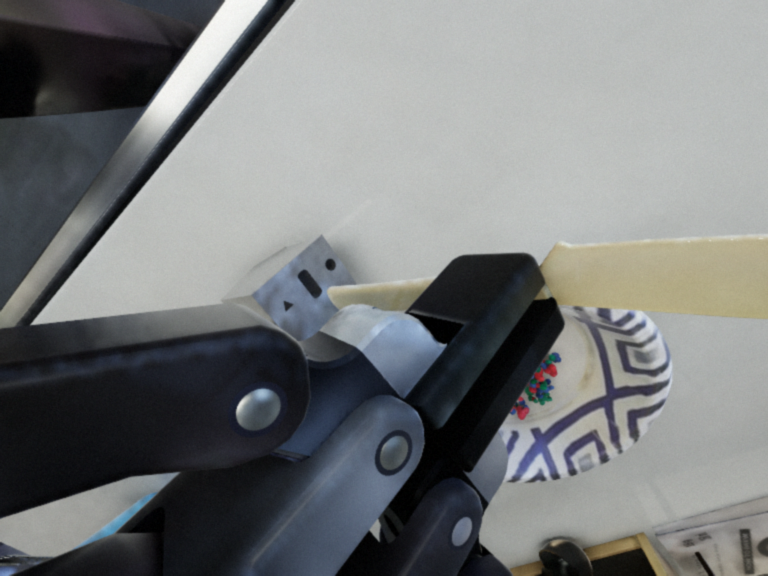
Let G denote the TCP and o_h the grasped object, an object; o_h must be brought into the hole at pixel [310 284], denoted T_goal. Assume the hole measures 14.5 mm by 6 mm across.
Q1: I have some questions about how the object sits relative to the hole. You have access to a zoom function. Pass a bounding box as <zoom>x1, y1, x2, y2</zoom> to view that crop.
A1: <zoom>240, 230, 430, 420</zoom>
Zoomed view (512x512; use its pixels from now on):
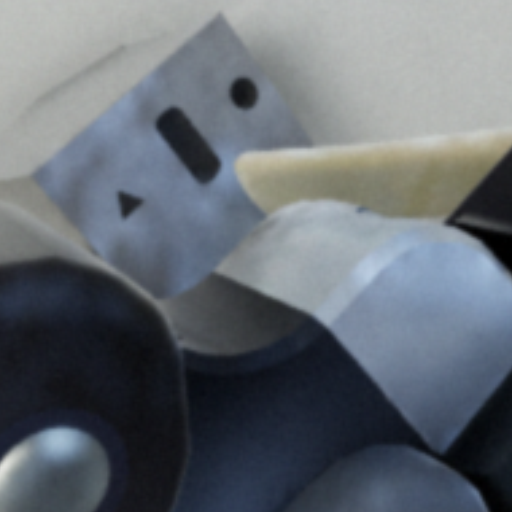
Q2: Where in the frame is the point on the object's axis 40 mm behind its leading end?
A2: (445, 180)
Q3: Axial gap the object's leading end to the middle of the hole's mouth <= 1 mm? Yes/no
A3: No
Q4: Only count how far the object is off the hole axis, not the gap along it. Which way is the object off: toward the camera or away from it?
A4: Toward the camera, 5.4 mm.
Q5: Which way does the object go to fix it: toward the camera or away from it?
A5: Away from the camera, 5.4 mm.
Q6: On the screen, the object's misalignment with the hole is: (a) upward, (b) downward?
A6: (b) downward
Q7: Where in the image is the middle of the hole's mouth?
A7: (189, 145)
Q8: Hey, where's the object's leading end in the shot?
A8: (252, 189)
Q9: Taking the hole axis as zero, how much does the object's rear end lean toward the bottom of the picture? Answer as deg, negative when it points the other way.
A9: 1
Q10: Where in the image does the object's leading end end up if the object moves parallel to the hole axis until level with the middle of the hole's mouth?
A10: (167, 196)
